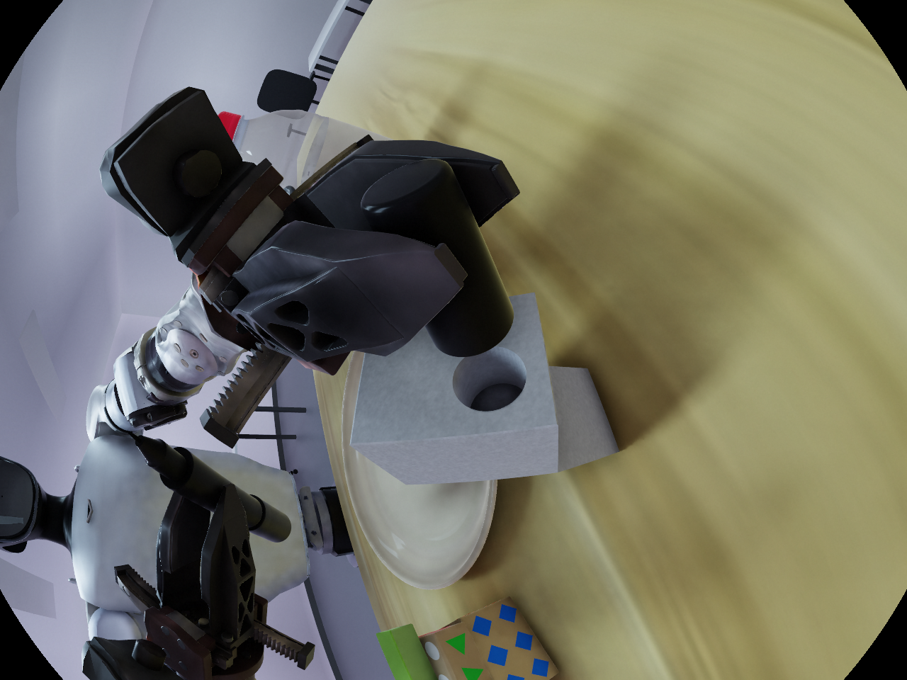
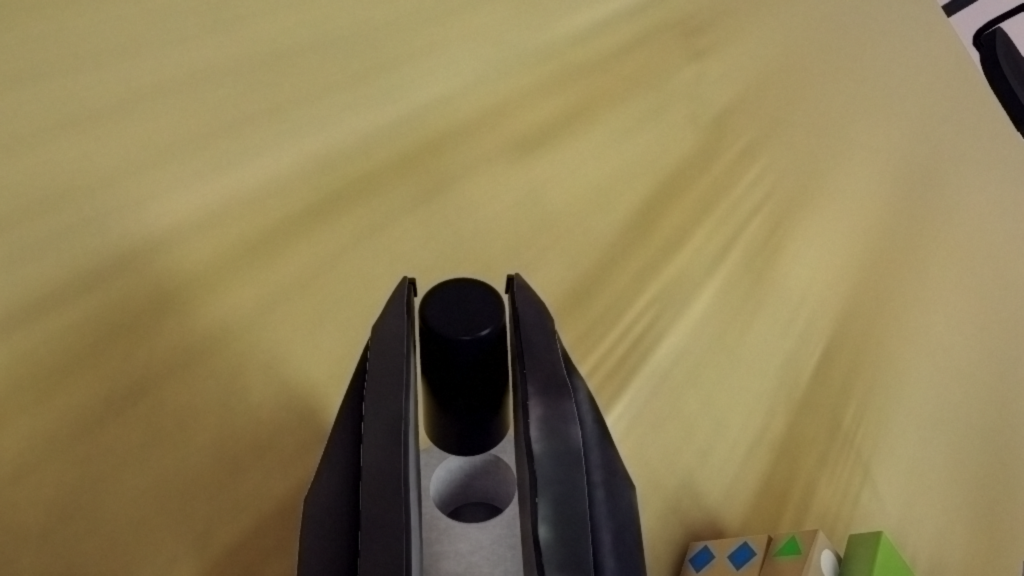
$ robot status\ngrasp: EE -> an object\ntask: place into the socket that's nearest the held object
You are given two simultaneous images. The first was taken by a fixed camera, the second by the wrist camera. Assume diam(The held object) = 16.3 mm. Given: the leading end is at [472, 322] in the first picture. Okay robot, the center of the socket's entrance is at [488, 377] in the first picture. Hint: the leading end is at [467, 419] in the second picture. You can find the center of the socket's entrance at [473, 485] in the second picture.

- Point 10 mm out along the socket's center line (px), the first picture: [480, 353]
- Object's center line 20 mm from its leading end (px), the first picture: [431, 238]
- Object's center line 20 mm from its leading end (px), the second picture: [463, 348]
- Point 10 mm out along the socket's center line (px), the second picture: [471, 453]
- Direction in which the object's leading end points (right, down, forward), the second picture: [-0.02, 0.71, 0.70]
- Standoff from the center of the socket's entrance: 20 mm
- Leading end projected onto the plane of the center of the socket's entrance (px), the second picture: [471, 484]
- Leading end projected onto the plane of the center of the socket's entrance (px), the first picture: [490, 376]
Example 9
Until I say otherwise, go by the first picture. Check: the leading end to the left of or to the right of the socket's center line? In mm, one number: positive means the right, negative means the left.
0
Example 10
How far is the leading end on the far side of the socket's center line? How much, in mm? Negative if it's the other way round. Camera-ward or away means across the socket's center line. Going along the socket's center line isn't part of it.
0
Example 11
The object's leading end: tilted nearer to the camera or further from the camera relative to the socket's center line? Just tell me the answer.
Nearer
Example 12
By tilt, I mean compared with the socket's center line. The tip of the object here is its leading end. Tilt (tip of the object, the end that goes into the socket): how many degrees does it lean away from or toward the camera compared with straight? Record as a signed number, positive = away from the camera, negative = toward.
-4°
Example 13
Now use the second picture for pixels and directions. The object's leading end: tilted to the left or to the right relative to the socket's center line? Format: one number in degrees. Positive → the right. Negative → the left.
-1
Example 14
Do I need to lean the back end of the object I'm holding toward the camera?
No.
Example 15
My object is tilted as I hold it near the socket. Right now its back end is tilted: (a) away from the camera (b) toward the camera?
b
